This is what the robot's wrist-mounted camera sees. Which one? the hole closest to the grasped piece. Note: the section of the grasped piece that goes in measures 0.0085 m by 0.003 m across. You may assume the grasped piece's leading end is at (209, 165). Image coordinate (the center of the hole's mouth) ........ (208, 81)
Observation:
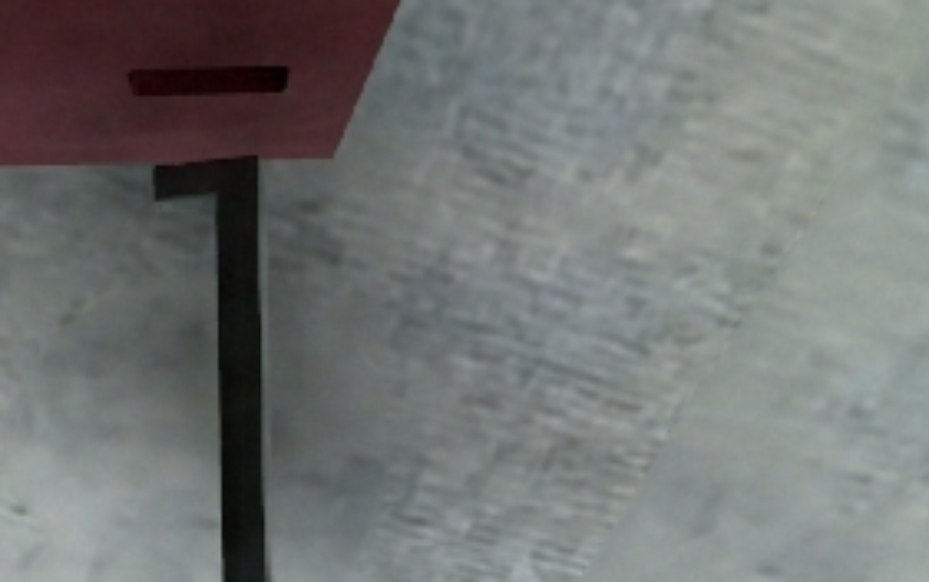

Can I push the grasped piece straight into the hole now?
Not yet. Swing the grasped piece's back end 7° away from the viewer, pivoting on its leading end. Turn it 14° clockwise, as seen from its back end. Then push it straight in.
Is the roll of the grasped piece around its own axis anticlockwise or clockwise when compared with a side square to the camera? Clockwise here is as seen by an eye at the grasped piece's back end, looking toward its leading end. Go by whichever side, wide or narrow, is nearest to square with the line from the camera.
anticlockwise
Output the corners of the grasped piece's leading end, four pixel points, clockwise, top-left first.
(152, 164), (258, 153), (265, 166), (163, 177)
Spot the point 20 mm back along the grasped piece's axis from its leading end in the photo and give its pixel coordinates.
(213, 418)
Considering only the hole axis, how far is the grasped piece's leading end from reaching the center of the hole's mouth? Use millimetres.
6 mm
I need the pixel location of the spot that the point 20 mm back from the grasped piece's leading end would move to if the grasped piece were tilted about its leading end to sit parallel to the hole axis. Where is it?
(215, 420)
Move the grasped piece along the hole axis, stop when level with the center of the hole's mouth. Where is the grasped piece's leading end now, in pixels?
(207, 82)
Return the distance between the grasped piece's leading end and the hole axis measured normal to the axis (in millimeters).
0
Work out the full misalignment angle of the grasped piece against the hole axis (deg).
7
